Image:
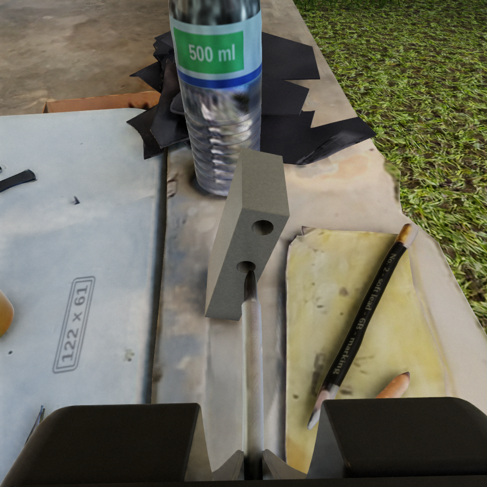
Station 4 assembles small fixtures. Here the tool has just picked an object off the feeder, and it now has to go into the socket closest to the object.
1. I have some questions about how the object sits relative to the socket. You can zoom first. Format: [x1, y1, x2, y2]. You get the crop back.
[210, 240, 310, 340]
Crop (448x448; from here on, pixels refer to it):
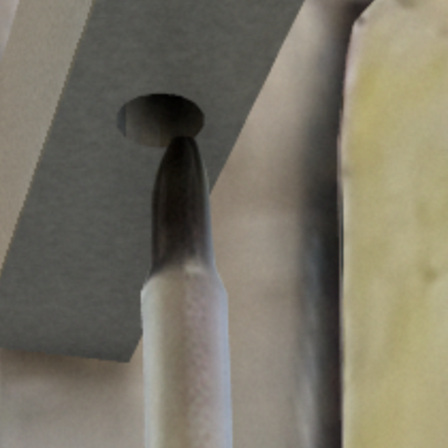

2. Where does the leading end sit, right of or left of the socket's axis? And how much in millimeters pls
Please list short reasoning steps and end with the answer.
Leading end at (183, 142), socket at (159, 121)
Gap along the axis ≈ 1.7 mm
Pushed straight in, it lands at (182, 131)
Its miss has a component of 23.0 px right
Scale that way ≈ 7.98 px/mm
Offset = 23.0 / 7.98 = 2.9 mm
So: right, 2.9 mm

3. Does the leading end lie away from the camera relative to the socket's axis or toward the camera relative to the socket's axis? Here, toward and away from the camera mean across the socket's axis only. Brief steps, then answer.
Leading end at (183, 142), socket at (159, 121)
Gap along the axis ≈ 1.7 mm
Pushed straight in, it lands at (182, 131)
Its miss has a component of 10.5 px away from the camera
Scale that way ≈ 4.83 px/mm
Offset = 10.5 / 4.83 = 2.2 mm
So: away

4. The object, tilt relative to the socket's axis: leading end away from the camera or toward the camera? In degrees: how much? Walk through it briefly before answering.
Leading end at (183, 142)
30 mm back along its center line: (183, 346)
If it were straight, that would be at (188, 354)
The difference has a component of 8.2 px toward the camera
At about 4.46 px/mm, that's 8.2 / 4.46 = 1.8 mm
Its rear end leans asin(1.8 / 30) = 3° that way, so its leading end points away from the camera
So: away, 3°

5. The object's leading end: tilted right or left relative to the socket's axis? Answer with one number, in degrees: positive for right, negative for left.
+1

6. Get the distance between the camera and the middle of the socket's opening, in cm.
21.2 cm

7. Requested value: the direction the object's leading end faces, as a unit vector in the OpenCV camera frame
[0.01, -0.71, 0.70]
